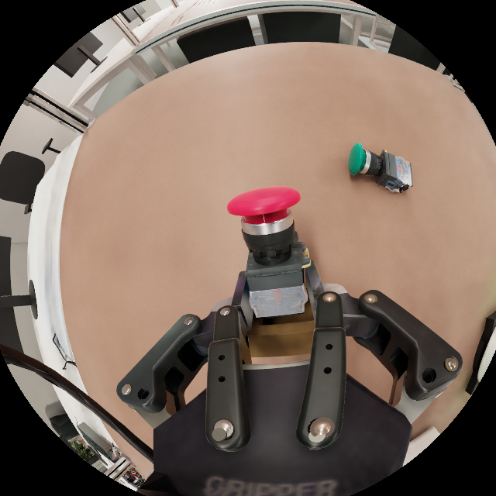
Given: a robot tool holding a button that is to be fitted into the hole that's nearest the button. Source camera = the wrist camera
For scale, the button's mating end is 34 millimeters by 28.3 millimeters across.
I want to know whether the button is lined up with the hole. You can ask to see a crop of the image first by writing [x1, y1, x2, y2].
[140, 140, 360, 360]
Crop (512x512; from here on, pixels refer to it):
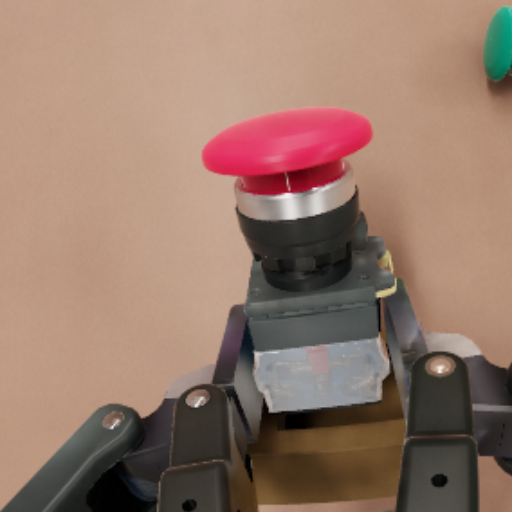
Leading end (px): [323, 379]
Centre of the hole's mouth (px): [341, 384]
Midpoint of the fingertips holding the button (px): [317, 315]
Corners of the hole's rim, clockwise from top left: [283, 354], [395, 342], [411, 417], [276, 430]
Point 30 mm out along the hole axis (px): [332, 307]
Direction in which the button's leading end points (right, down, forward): [0.20, 0.87, 0.45]
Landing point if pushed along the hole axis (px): [323, 380]

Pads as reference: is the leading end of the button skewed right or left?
Left

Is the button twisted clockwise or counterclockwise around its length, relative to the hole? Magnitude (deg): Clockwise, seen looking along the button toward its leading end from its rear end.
Counterclockwise, 2 deg

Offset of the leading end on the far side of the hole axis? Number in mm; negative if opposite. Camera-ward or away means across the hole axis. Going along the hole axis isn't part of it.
3

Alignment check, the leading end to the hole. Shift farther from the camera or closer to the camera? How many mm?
Closer, 3 mm

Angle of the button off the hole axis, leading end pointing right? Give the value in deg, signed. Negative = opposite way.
-1
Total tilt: 1 deg
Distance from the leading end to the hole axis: 6 mm
